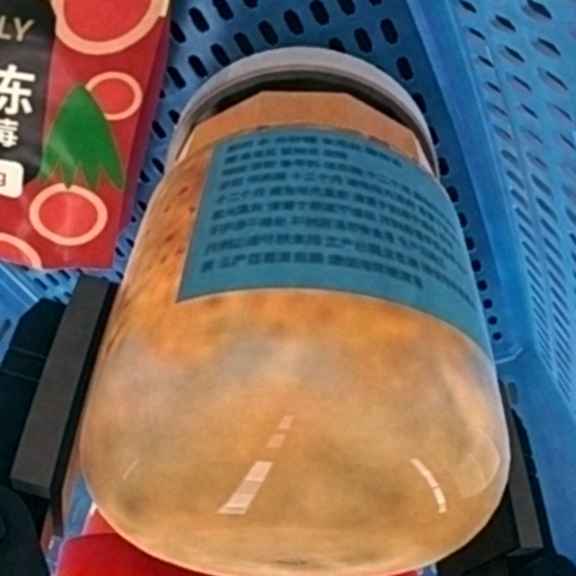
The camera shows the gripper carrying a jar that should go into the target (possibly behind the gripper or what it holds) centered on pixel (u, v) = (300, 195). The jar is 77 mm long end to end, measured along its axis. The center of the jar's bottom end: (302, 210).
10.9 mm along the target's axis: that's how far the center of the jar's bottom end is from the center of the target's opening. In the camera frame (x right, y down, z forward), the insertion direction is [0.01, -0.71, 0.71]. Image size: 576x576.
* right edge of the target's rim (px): (427, 202)
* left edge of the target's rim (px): (173, 190)
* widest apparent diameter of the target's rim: 256 px
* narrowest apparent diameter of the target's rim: 204 px
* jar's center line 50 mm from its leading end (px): (296, 404)
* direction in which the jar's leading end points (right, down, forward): [0.01, -0.72, 0.69]
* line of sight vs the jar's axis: 41°
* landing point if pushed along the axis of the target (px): (303, 182)

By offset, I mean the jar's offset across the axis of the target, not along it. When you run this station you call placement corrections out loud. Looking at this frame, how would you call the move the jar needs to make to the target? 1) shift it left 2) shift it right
1

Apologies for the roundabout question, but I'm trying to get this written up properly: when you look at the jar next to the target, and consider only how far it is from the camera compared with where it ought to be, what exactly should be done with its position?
Move it farther from the camera

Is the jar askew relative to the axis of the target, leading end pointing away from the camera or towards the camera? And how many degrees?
towards, 1°
